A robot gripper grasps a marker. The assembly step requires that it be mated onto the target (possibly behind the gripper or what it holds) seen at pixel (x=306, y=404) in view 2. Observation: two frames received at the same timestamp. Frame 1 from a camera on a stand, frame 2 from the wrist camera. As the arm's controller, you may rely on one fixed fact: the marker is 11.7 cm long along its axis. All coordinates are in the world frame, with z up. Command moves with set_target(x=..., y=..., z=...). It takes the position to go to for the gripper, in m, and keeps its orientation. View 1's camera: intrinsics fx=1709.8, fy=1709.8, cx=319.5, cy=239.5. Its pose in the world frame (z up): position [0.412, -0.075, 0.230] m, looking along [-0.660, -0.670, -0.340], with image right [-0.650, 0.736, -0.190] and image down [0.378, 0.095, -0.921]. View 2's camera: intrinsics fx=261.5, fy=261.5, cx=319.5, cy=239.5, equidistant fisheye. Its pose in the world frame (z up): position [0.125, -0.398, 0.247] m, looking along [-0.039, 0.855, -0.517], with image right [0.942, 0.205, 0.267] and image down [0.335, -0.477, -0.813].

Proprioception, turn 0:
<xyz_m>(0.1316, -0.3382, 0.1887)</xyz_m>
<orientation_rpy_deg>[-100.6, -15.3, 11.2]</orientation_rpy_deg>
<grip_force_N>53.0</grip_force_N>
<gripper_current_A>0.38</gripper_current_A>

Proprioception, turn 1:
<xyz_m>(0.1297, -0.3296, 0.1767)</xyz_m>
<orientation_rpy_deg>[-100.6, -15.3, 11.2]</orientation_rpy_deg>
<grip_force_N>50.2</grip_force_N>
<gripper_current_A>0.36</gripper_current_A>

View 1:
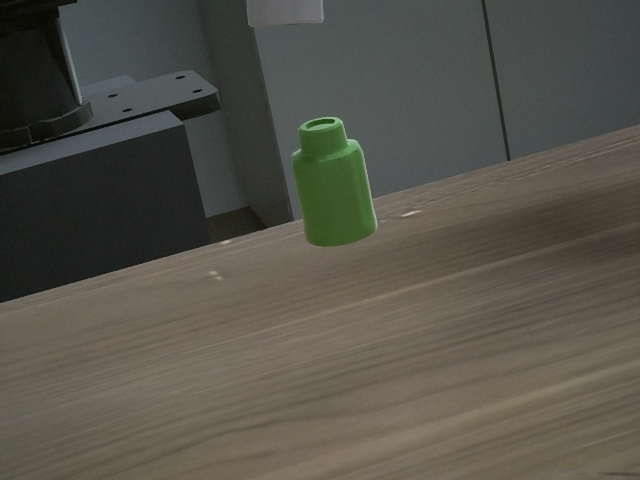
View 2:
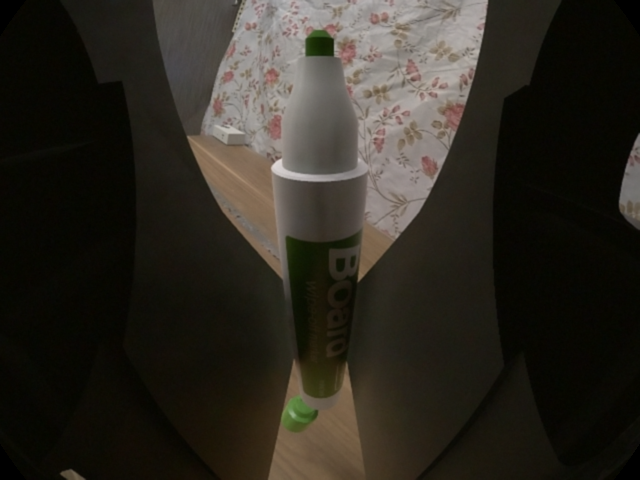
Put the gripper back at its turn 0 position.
set_target(x=0.1316, y=-0.3382, z=0.1887)

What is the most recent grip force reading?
50.2 N

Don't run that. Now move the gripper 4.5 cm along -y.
set_target(x=0.1297, y=-0.3746, z=0.1767)

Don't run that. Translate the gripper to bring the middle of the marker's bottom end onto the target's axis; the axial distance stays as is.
set_target(x=0.1284, y=-0.3265, z=0.1767)
